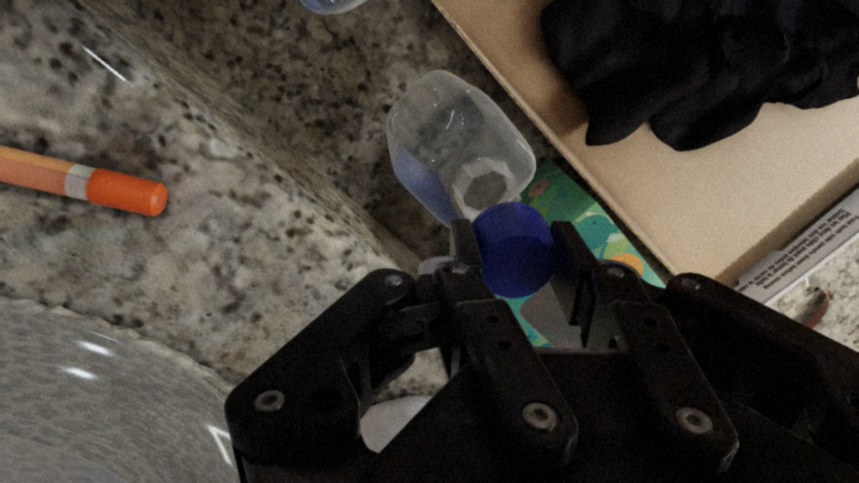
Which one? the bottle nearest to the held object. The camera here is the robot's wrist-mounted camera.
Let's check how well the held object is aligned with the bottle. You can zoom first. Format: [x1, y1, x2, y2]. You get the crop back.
[400, 130, 570, 300]
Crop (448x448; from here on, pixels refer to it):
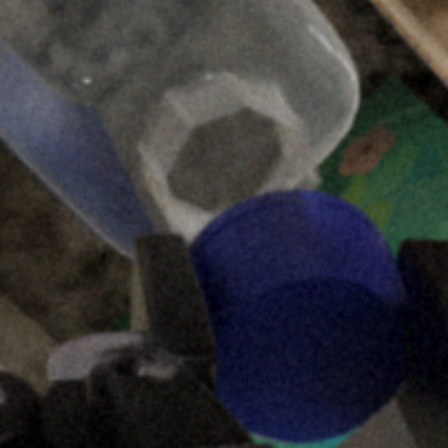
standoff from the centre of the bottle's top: 17.7 mm
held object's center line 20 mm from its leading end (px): (308, 356)
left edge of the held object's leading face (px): (173, 287)
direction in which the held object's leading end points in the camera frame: [-0.02, -0.46, 0.89]
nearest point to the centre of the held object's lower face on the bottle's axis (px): (270, 220)
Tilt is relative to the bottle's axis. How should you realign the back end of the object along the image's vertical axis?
Tilt it up
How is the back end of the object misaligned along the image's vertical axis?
Tilted down
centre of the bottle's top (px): (238, 180)
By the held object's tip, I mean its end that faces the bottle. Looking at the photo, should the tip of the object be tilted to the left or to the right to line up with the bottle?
To the left.
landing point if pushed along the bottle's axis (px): (251, 241)
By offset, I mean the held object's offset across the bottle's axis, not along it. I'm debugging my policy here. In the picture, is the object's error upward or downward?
Downward
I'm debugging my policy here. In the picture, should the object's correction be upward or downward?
Upward
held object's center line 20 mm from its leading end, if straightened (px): (326, 349)
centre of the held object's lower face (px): (282, 287)
